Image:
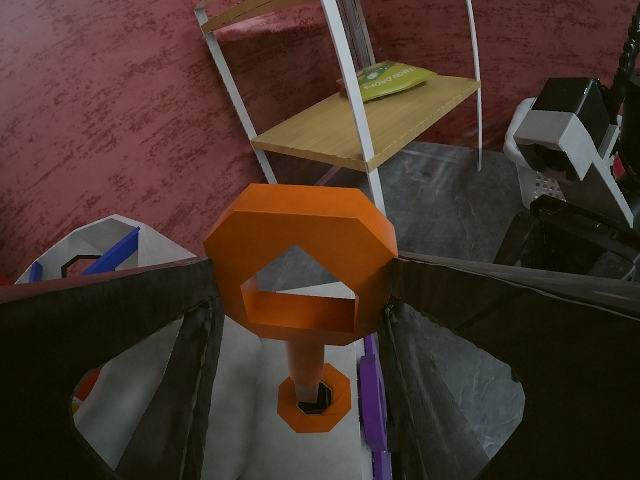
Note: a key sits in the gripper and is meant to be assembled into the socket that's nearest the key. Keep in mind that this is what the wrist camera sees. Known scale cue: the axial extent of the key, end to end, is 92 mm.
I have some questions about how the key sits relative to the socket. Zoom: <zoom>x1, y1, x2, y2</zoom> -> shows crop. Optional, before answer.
<zoom>260, 360, 360, 460</zoom>
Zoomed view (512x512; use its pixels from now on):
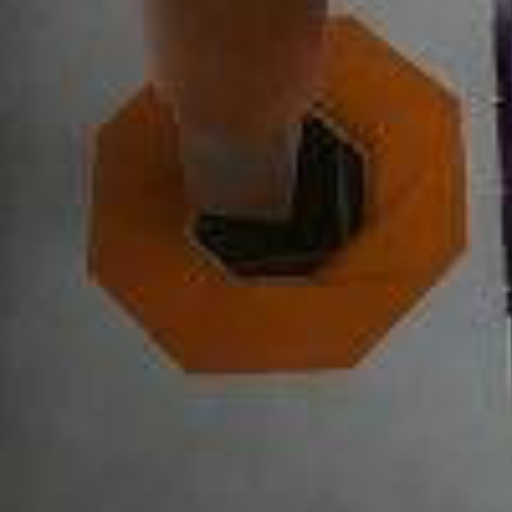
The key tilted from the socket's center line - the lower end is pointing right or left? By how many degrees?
15 degrees left
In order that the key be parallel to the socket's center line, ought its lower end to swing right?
Yes
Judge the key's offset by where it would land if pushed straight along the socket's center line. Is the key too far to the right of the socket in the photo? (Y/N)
N
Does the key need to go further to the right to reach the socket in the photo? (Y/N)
Y
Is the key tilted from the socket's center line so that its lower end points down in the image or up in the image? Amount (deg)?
5 degrees down
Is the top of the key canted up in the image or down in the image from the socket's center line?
Up
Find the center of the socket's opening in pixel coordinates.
x=273, y=191
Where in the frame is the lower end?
x=246, y=187
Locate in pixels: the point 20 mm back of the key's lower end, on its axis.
x=239, y=75
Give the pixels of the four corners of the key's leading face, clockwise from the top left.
x=210, y=146, x=292, y=155, x=283, y=228, x=198, y=218
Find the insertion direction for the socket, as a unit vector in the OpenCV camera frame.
[0.25, 0.72, 0.64]
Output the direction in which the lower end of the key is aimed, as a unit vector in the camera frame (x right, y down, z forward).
[-0.01, 0.80, 0.60]
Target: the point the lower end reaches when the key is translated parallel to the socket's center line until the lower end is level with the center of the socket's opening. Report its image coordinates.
x=254, y=196
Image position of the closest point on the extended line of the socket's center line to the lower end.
x=265, y=181
